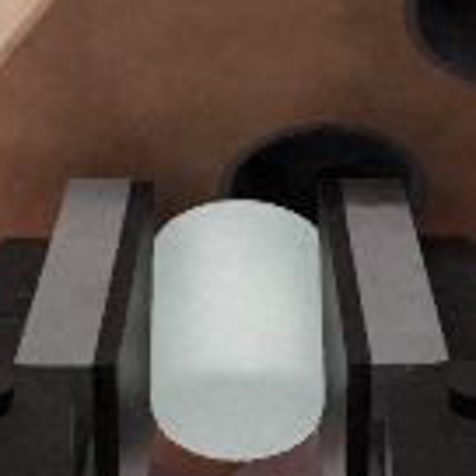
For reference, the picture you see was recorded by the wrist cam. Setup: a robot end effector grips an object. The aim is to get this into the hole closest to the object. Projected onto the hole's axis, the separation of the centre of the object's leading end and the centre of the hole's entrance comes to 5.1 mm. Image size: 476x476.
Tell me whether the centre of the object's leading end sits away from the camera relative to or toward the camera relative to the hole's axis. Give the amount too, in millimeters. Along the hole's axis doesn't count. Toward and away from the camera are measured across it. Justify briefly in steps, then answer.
Leading end at [239, 255], hole at [322, 193]
Gap along the axis ≈ 5.1 mm
Pushed straight in, it lands at [239, 208]
Its miss has a component of 11.6 px away from the camera
Scale that way ≈ 7.59 px/mm
Offset = 11.6 / 7.59 = 1.5 mm
Final answer: away, 1.5 mm

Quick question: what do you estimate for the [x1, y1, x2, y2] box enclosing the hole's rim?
[230, 130, 415, 252]

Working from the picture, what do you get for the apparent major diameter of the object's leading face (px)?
178 px

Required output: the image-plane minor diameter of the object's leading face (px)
111 px

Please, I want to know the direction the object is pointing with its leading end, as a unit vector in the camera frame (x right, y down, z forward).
[-0.01, -0.68, 0.73]

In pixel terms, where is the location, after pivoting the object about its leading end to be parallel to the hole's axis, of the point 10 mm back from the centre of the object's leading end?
[241, 353]

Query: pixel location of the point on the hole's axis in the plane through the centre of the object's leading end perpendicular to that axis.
[325, 240]
